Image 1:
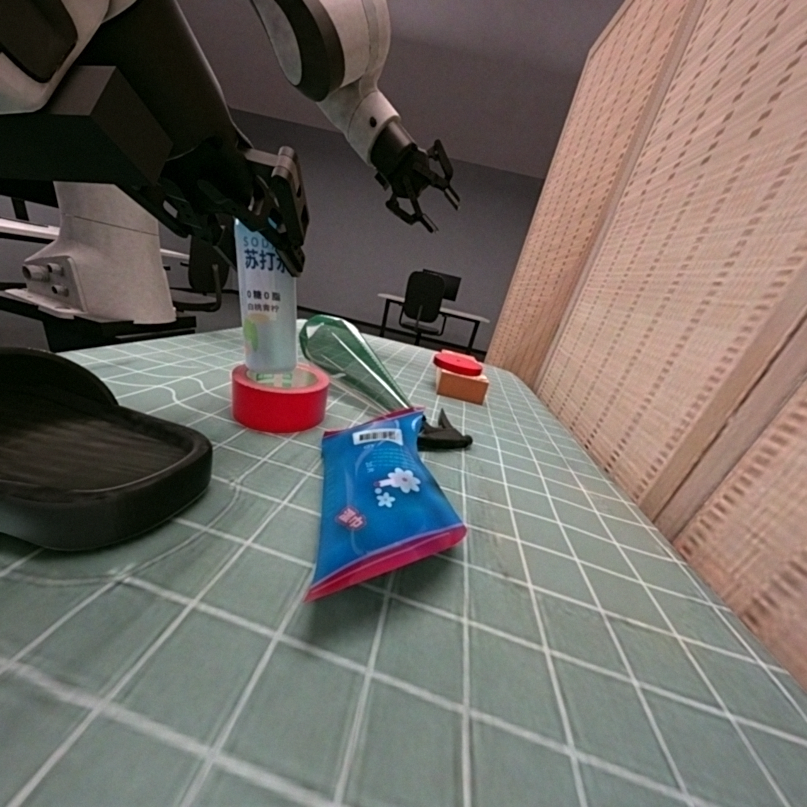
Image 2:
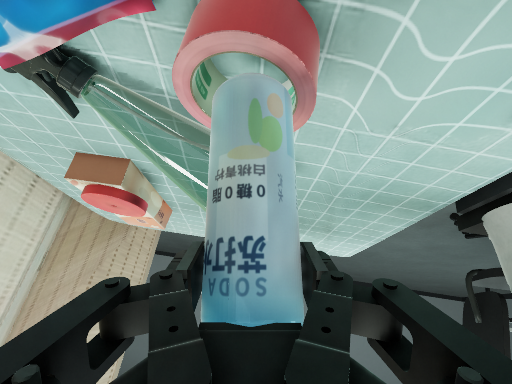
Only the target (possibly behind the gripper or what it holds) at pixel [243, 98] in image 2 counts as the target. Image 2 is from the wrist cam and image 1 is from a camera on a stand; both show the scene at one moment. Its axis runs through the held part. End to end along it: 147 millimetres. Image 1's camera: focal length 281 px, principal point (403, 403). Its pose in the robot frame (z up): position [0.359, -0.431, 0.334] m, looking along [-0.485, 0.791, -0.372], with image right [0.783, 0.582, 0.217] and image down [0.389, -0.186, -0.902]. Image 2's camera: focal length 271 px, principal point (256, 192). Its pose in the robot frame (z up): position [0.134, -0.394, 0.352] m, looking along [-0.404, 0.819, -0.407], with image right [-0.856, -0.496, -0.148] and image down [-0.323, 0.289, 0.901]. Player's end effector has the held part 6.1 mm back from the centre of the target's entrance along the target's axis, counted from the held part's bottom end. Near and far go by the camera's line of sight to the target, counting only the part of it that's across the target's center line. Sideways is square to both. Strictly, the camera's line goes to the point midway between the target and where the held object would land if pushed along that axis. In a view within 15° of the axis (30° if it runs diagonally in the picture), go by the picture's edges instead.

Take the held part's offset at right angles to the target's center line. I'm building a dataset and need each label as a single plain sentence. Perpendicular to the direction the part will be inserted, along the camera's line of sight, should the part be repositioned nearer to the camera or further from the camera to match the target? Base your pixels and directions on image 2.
It should be repositioned further from the camera.

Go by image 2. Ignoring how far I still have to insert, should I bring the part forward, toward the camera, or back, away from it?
I should bring it back.

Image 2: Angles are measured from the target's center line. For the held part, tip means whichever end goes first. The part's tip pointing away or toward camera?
toward

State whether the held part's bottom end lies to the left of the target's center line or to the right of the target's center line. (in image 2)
Right

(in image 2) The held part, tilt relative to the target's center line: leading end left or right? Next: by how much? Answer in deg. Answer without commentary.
10° left

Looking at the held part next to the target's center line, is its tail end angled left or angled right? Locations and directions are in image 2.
Right
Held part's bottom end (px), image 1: (272, 370)
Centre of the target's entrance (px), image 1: (283, 375)
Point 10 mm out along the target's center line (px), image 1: (284, 366)
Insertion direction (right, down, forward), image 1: [-0.22, 0.90, 0.37]
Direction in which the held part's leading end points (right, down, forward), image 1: [-0.08, 0.96, 0.27]
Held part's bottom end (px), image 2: (252, 95)
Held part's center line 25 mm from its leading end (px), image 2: (252, 128)
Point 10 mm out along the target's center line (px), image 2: (241, 109)
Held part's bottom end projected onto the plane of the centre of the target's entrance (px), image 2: (253, 88)
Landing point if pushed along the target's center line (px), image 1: (272, 376)

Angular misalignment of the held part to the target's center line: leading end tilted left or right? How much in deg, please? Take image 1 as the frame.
5° right

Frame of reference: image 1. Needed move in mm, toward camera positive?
-6.1 mm
